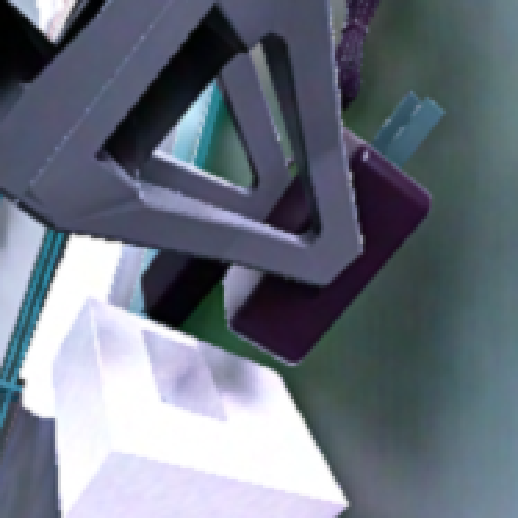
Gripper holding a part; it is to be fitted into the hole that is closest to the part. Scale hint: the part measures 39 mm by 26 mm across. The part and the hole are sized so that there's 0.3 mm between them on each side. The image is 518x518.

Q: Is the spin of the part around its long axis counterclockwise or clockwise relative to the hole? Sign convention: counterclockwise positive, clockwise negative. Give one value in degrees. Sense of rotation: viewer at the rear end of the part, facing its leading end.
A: -16
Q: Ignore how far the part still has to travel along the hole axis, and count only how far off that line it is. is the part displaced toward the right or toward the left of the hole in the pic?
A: toward the right
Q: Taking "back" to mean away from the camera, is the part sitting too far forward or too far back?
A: too far back
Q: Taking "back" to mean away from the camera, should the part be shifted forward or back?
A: forward
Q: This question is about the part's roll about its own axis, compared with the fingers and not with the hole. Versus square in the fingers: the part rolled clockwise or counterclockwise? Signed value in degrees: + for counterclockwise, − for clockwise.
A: -12
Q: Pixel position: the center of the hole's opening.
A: [183, 373]
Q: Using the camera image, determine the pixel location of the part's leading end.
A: [254, 324]
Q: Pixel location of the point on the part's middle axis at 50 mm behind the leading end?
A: [358, 189]
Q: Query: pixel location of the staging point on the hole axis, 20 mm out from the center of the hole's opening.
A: [216, 329]
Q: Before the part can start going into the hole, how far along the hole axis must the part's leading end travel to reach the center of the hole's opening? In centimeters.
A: 2.74 cm
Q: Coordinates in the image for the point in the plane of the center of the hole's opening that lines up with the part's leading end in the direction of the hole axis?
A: [209, 384]
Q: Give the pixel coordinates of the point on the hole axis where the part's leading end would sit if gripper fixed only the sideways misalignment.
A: [228, 311]
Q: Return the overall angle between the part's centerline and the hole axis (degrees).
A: 1°
